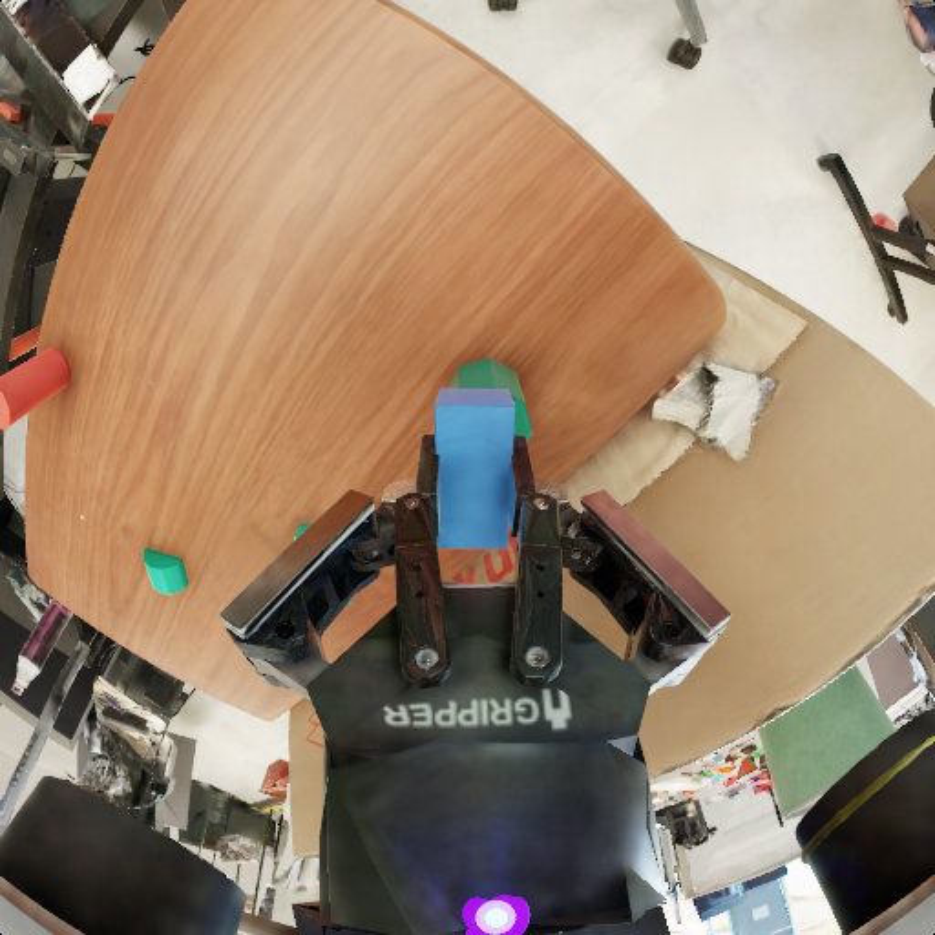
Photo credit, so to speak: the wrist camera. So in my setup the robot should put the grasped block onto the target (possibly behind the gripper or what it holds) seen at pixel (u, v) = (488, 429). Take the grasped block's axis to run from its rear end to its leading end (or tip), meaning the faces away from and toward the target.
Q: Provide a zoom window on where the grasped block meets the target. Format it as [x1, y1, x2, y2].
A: [390, 360, 580, 550]
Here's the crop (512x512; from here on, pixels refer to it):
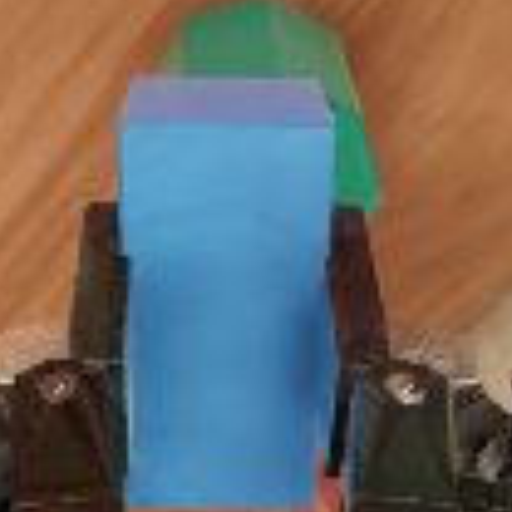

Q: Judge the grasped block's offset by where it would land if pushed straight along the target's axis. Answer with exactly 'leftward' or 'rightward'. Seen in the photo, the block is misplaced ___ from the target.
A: leftward

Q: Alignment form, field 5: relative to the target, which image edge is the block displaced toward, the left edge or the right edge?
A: Left edge

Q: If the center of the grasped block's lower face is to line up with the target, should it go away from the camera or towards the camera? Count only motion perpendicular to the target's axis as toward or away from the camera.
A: Towards

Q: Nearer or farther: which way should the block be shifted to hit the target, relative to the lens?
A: Nearer

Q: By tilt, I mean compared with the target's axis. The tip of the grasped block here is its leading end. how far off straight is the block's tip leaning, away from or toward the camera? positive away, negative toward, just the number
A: +10.4°

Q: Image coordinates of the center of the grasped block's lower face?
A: (220, 256)

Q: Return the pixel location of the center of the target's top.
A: (263, 188)

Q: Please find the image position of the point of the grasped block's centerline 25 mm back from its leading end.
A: (224, 317)

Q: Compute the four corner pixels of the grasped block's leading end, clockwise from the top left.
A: (130, 74), (318, 77), (301, 421), (133, 419)

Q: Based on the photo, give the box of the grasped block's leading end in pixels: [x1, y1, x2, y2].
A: [130, 74, 318, 421]

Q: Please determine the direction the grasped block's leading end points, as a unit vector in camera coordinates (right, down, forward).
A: [-0.01, -0.37, 0.93]

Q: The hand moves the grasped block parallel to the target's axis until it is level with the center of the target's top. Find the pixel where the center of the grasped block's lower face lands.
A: (220, 237)
